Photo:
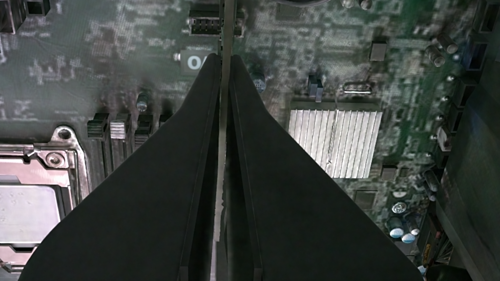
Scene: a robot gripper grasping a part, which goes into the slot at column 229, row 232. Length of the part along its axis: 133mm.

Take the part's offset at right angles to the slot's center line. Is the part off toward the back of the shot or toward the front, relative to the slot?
Toward the front
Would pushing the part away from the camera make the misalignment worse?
No
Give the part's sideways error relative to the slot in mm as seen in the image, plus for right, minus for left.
-4.8 mm
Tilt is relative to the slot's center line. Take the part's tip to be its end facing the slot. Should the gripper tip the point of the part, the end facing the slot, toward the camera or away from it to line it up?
Toward the camera
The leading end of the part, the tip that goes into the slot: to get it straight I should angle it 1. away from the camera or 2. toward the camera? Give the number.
2
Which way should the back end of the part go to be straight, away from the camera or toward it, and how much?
Away from the camera, 19 degrees.
